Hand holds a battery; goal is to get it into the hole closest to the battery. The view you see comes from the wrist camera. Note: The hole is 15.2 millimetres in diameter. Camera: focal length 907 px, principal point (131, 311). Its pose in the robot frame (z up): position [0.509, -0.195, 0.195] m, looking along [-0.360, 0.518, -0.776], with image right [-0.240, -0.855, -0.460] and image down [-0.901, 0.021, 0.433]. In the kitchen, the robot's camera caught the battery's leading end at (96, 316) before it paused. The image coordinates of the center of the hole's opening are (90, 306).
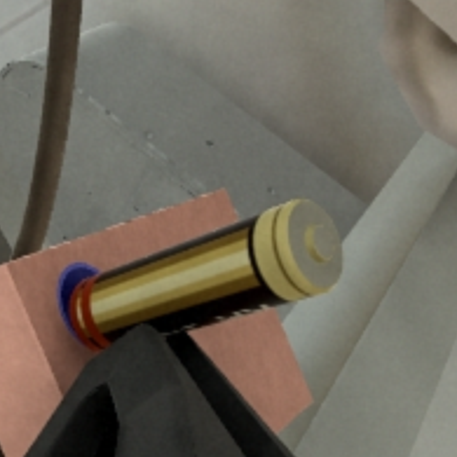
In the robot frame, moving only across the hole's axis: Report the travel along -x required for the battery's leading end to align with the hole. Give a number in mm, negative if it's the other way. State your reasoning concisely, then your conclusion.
Move down in the image ≈ -2.2 mm, along [-0.93, -0.29, 0.22]
Move farther from the camera ≈ 3.2 mm, along [-0.21, -0.06, -0.98]
x: -2.2 × -0.93 + 3.2 × -0.21 = 1.4 mm
Answer: -1.4
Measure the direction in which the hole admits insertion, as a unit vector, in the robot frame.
[-0.29, 0.96, 0.00]
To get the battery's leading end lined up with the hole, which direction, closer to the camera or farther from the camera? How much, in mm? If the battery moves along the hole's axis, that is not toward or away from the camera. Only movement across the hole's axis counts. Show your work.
Leading end at (96, 316), hole at (90, 306)
Gap along the axis ≈ 3.2 mm
Pushed straight in, it lands at (84, 321)
Its miss has a component of 11.1 px closer to the camera
Scale that way ≈ 3.45 px/mm
Offset = 11.1 / 3.45 = 3.2 mm
Answer: farther, 3.2 mm
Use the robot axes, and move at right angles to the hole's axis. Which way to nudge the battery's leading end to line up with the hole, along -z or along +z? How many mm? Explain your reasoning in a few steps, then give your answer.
Move down in the image ≈ -2.2 mm, along [-0.93, -0.29, 0.22]
Move farther from the camera ≈ 3.2 mm, along [-0.21, -0.06, -0.98]
z: -2.2 × 0.22 + 3.2 × -0.98 = -3.6 mm
Answer: -z, 3.6 mm
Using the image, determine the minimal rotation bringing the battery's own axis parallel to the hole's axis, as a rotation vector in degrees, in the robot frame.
[8, 2, 0]
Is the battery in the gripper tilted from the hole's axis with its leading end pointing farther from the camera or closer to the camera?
farther
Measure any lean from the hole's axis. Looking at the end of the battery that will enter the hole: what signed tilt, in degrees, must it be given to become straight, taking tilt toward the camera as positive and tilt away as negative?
8°
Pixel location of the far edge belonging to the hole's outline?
(113, 297)
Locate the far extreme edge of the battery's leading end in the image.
(122, 306)
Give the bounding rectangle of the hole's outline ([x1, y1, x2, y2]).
[61, 267, 118, 345]
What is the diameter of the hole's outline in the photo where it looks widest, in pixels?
82 px
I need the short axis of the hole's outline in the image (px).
52 px
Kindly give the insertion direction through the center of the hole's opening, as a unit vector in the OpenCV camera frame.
[-0.75, 0.29, 0.60]
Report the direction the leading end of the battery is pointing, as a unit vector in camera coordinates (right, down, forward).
[-0.67, 0.22, 0.71]
